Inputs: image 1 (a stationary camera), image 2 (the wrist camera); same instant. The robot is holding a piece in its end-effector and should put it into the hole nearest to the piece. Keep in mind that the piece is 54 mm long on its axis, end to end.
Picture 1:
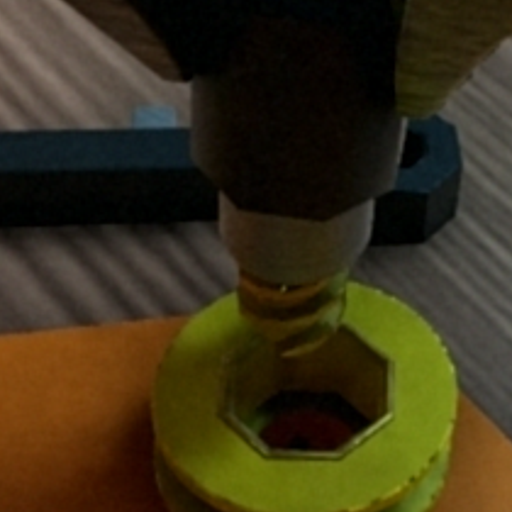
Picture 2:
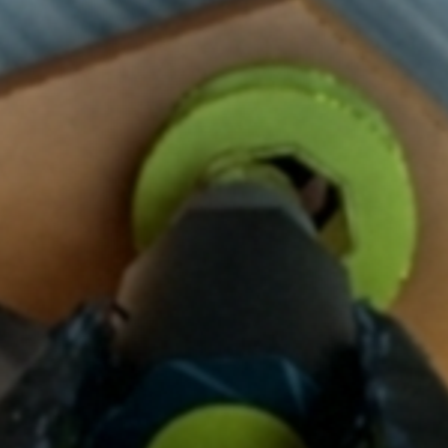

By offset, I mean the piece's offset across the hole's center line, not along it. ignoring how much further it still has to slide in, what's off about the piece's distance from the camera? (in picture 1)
it's too far

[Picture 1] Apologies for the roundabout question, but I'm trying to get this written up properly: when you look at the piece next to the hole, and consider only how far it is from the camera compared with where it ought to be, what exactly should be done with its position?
Move it closer to the camera

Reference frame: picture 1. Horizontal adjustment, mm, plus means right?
2.2 mm

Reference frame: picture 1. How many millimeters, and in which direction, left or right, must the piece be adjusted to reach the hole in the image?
2.2 mm, right
